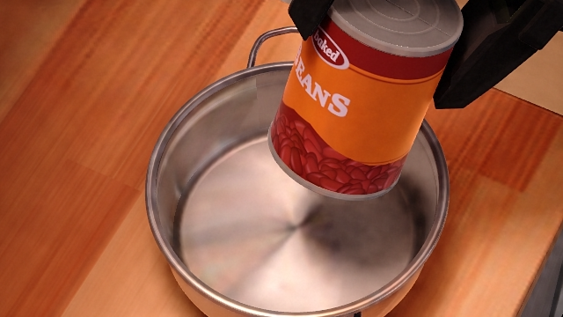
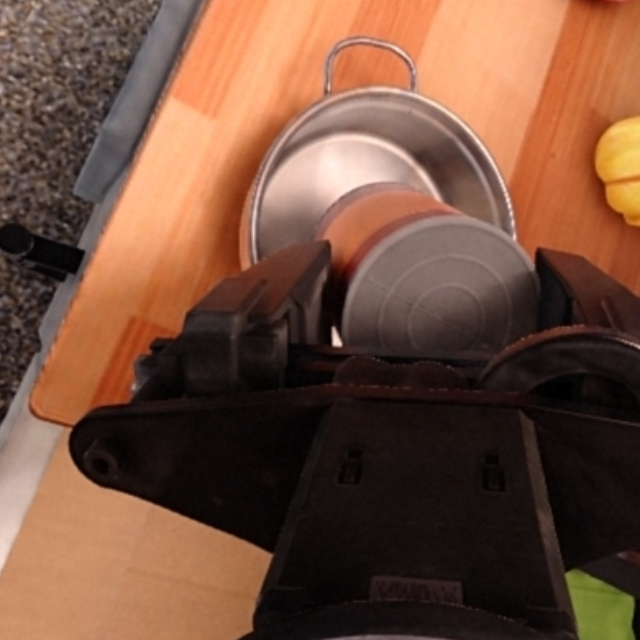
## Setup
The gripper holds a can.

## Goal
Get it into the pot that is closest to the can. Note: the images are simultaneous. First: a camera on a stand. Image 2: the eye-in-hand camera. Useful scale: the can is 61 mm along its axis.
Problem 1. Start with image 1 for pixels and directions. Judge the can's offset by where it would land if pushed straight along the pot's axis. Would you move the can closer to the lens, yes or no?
Yes
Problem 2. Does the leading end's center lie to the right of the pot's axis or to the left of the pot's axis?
right
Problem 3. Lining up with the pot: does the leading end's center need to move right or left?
left
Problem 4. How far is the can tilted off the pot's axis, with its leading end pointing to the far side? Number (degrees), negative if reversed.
-17
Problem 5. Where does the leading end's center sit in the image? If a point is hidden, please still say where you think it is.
(334, 153)
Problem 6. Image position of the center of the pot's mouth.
(296, 184)
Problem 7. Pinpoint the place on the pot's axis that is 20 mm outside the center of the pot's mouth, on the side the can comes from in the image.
(296, 150)
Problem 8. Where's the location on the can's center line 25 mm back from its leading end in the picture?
(357, 94)
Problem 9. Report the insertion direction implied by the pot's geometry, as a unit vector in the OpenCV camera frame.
[0.01, 0.54, 0.84]
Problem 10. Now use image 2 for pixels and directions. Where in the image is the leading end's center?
(383, 256)
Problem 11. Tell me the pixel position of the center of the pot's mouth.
(400, 239)
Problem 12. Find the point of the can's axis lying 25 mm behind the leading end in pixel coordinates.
(404, 277)
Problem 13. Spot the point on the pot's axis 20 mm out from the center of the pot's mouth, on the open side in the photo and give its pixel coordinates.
(434, 233)
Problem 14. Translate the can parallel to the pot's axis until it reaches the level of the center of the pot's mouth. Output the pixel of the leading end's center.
(368, 258)
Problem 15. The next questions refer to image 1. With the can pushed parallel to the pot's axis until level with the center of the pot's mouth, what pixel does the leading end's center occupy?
(333, 169)
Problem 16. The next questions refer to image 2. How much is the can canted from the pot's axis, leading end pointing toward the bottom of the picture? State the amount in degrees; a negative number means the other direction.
-14
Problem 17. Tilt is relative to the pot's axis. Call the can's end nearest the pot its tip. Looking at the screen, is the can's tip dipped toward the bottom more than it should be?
No
